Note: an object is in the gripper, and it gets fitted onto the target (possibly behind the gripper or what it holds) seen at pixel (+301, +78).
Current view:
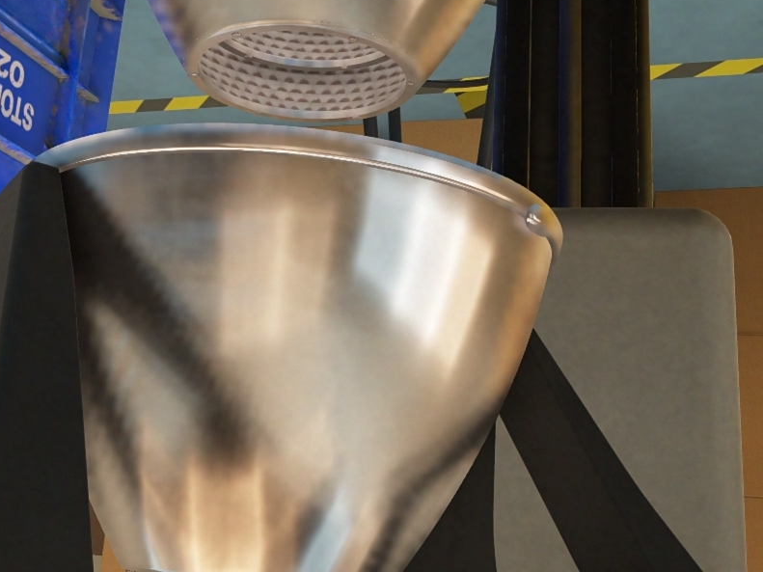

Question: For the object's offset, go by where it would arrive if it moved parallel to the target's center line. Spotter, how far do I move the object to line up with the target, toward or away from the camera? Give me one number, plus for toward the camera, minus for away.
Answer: +2.8 mm
